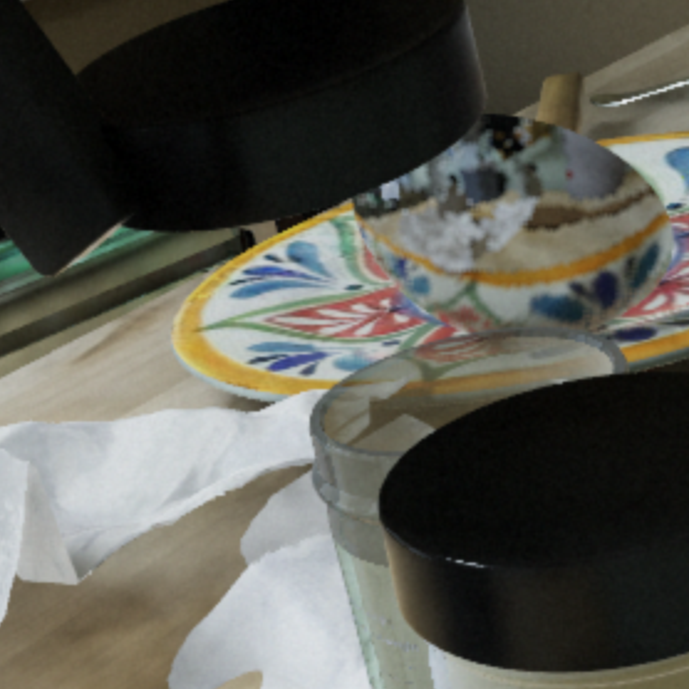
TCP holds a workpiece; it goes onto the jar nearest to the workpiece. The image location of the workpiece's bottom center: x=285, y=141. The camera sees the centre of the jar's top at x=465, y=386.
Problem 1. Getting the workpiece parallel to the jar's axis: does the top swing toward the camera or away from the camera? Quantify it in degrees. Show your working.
If it were straight, the workpiece would be seen about 79° from end-on
It's seen about 72° from end-on
Its top leans 79 - 72 = 7° toward the camera, so its bottom points away from the camera
=> Away, 7°
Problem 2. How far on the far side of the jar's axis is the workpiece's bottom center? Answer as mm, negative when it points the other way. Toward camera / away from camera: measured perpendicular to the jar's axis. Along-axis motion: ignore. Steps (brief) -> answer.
Bottom at x=285, y=141, jar at x=465, y=386
Gap along the axis ≈ 42.4 mm
Pushed straight on, it lands at x=358, y=442
Its miss has a component of 31.4 px toward the camera
Scale that way ≈ 2.59 px/mm
Offset = 31.4 / 2.59 = 12.1 mm
=> -12.1
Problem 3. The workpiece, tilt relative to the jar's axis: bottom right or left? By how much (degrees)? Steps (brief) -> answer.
Bottom at x=285, y=141
10 mm back along its center line: x=264, y=65
If it were straight, that would be at x=266, y=63
The difference has a component of 1.9 px left
At about 8.05 px/mm, that's 1.9 / 8.05 = 0.2 mm
Its top leans asin(0.2 / 10) = 1° that way, so its bottom points right
=> Right, 1°
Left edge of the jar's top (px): x=305, y=422
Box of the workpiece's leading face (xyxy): [88, 63, 486, 234]
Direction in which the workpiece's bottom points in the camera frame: [0.23, 0.82, 0.53]
